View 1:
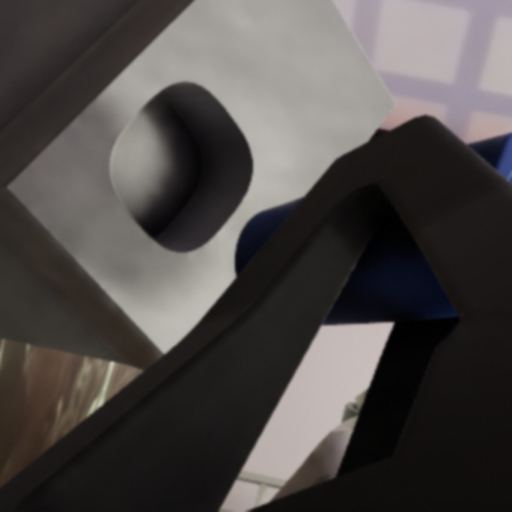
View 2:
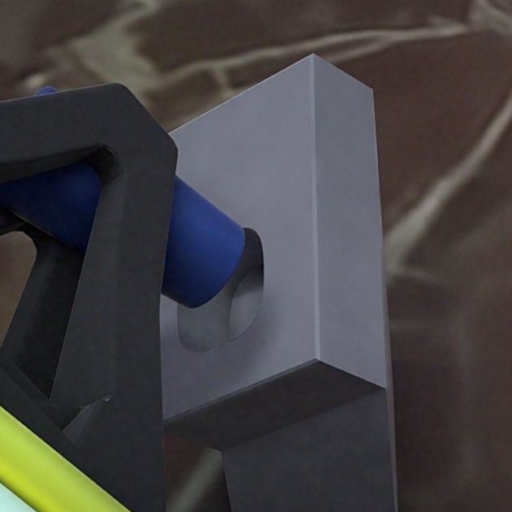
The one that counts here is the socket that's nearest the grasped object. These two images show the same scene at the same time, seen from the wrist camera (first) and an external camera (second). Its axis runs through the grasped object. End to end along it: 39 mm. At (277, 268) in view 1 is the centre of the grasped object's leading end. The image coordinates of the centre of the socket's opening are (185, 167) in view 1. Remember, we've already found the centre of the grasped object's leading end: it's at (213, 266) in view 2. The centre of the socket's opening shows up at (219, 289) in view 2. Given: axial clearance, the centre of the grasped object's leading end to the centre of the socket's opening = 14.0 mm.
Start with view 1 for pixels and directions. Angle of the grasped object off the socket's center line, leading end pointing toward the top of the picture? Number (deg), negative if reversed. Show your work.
Leading end at (277, 268)
20 mm back along its center line: (393, 244)
If it were straight, that would be at (386, 284)
The difference has a component of 39.8 px toward the top of the picture
At about 8.38 px/mm, that's 39.8 / 8.38 = 4.7 mm
Its back end leans asin(4.7 / 20) = 14° that way, so its leading end points toward the bottom of the picture
So: -14
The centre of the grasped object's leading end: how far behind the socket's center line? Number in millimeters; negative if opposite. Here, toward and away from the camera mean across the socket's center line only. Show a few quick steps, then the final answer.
View 1: leading end at (277, 268), socket at (185, 167)
View 2: leading end at (213, 266), socket at (219, 289)
Let g be the gap along the axis, d the offset away from view 1's camera, and s the offset downward in view 1
s ≈ 12.6 mm
In view 1 it looks 12.6 mm out along the axis: 0.57 g + 0.82 d - 0.07 s = 12.6
In view 2 it looks 2.4 mm out along the axis: 0.79 g - 0.16 d - 0.59 s = 2.4
Solving: g = 13.8 mm, d = 6.8 mm
So: 6.8
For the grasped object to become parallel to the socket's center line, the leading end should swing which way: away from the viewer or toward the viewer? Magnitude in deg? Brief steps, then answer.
If it were straight, the grasped object would be seen about 41° from end-on
It's seen about 46° from end-on
Its back end leans 46 - 41 = 5° away from the viewer, so its leading end points toward the viewer
So: Away, 5 degrees
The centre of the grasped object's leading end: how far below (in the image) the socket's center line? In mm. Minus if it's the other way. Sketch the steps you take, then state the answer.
Leading end at (277, 268), socket at (185, 167)
Gap along the axis ≈ 14.0 mm
Pushed straight in, it lands at (214, 258)
Its miss has a component of 88.6 px toward the bottom of the picture
Scale that way ≈ 7.04 px/mm
Offset = 88.6 / 7.04 = 12.6 mm
So: 12.6
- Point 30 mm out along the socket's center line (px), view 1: (332, 172)
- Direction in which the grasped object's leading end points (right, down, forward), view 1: [-0.76, 0.22, 0.61]
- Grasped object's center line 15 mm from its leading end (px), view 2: (140, 219)
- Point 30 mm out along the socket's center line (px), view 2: (84, 230)
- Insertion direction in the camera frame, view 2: [0.65, 0.36, 0.67]
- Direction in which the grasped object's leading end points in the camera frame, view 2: [0.71, 0.51, 0.48]
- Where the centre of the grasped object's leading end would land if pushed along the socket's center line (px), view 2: (274, 293)
